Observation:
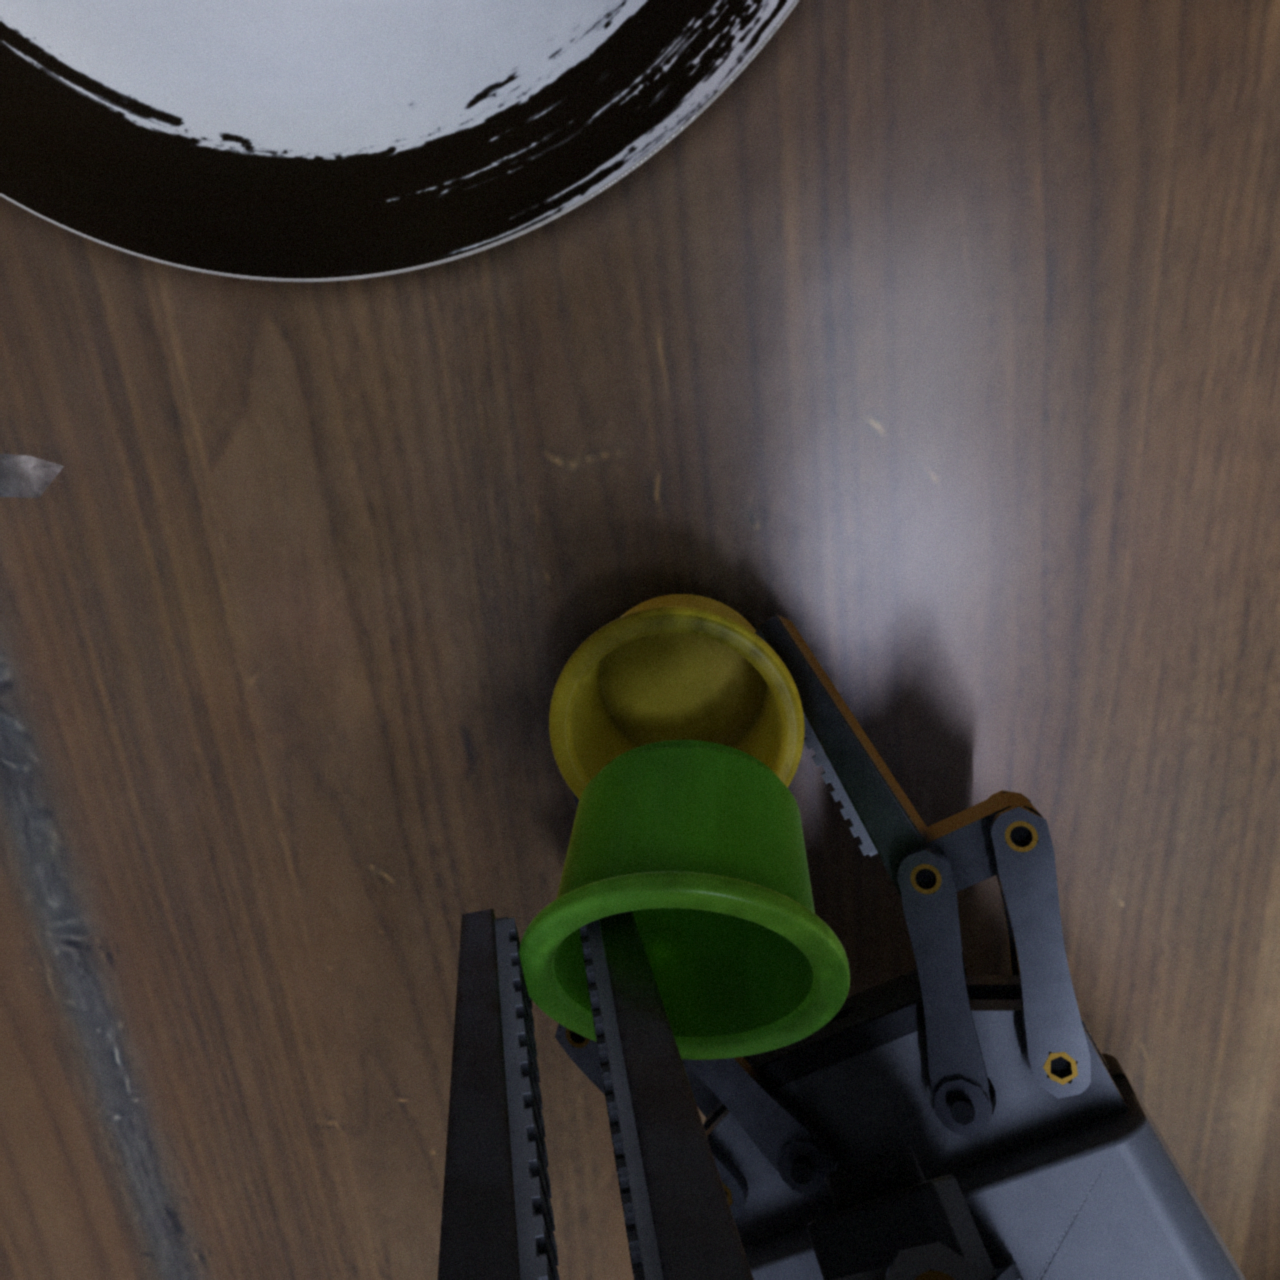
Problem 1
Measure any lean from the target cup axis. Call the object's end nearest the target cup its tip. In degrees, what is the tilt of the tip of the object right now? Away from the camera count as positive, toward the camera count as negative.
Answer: -22°
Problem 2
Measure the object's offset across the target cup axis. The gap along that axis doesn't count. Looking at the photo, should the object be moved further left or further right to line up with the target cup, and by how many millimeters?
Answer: Further left, 4 mm
